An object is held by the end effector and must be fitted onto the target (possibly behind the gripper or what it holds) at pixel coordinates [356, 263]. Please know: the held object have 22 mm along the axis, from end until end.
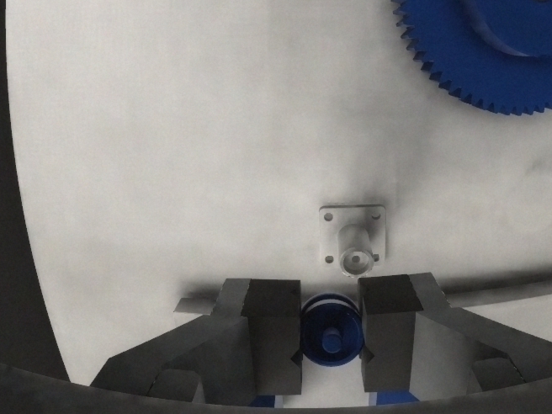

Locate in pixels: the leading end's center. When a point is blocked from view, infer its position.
[329, 322]
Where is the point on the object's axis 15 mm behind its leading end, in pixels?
[331, 336]
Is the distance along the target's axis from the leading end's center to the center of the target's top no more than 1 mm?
No
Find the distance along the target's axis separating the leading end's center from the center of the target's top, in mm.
12 mm
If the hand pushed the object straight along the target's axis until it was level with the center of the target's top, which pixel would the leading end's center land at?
[328, 293]
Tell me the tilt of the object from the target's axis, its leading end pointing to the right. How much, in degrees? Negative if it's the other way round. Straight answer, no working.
-2.5
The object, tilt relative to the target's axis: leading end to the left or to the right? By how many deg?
Left, 2.5°
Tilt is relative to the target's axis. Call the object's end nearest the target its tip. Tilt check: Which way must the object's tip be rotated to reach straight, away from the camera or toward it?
The tip must be rotated 24.5° toward the camera.
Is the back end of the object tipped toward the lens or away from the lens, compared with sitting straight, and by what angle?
Toward the lens, 24.5°
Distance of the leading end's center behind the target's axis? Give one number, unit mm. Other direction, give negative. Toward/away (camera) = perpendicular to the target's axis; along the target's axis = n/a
+8
